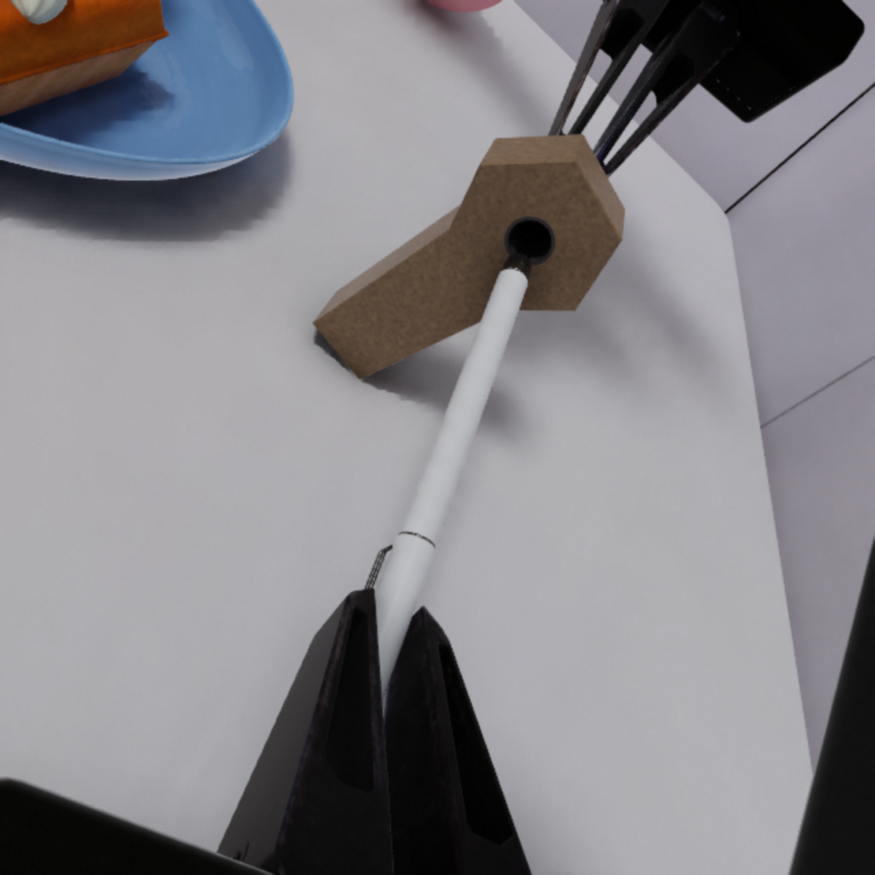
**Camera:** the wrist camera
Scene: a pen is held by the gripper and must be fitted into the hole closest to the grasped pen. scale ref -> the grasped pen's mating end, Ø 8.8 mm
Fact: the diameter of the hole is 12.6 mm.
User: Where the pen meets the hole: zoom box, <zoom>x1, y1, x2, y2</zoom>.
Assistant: <zoom>430, 190, 580, 340</zoom>
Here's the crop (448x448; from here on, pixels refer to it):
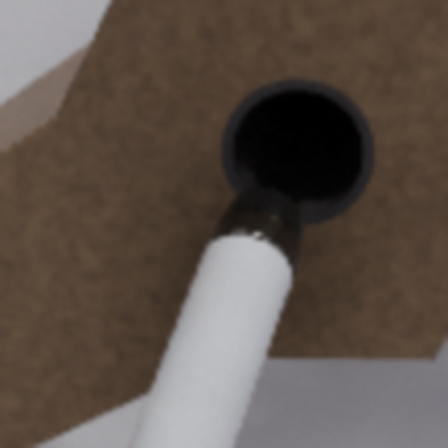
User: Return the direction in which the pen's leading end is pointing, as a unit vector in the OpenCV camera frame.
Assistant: [0.31, -0.82, 0.48]
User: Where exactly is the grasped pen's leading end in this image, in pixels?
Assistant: x=272, y=201
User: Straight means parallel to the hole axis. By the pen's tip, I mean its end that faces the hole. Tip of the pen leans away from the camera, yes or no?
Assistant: No
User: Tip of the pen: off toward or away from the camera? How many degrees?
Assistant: Toward, 21°
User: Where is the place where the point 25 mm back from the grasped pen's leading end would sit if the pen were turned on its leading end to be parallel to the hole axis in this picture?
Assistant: x=229, y=321
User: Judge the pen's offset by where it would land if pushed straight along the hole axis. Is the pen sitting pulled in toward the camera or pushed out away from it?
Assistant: Pushed out away from the camera, 3 mm.
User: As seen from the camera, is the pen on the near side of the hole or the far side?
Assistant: far
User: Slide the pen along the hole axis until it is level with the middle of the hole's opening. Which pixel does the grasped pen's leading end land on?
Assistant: x=279, y=180
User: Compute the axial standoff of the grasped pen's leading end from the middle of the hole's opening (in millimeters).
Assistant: 5 mm
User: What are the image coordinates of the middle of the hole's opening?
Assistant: x=297, y=153
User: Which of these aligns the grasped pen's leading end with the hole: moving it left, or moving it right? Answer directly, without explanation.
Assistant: right
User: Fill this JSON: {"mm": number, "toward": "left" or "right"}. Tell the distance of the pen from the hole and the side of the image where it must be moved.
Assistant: {"mm": 1, "toward": "right"}
